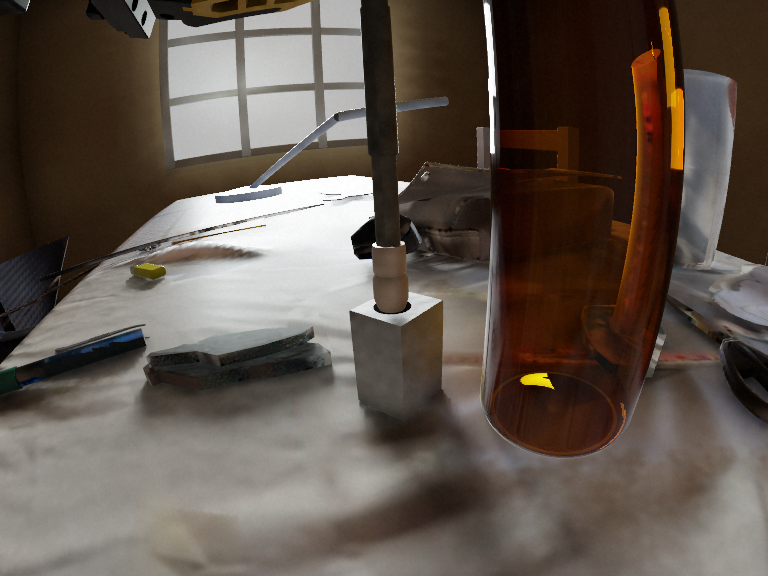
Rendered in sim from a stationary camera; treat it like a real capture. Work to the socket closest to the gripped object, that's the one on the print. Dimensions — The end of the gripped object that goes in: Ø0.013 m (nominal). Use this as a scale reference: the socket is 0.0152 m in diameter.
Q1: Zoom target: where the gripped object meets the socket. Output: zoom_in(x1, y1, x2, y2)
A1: zoom_in(280, 160, 490, 370)
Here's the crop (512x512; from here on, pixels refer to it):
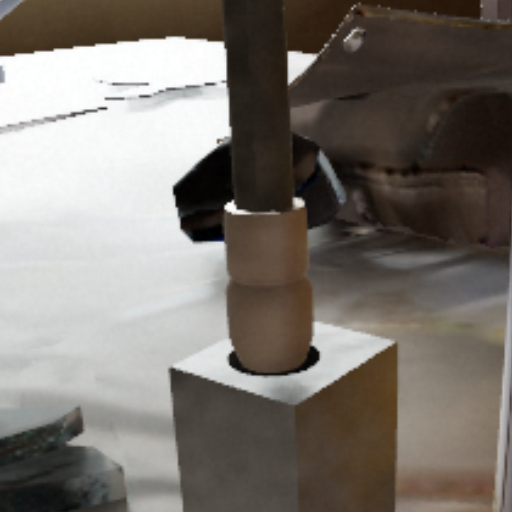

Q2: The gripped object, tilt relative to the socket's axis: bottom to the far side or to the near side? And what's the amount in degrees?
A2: 0.5° to the near side

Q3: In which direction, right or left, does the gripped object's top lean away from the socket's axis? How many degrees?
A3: 0.2° left

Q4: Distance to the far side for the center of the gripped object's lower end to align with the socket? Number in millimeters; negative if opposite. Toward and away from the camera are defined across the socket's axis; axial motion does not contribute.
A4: 7.4
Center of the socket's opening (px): [273, 356]
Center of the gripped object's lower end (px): [273, 365]
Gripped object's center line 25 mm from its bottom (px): [264, 209]
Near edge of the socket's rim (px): [274, 376]
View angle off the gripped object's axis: 66.0°
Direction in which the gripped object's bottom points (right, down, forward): [0.06, 0.93, 0.35]
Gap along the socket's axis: 1.7 mm
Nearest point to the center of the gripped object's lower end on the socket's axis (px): [273, 347]
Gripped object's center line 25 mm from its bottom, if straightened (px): [265, 209]
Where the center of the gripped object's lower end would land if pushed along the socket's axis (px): [273, 376]
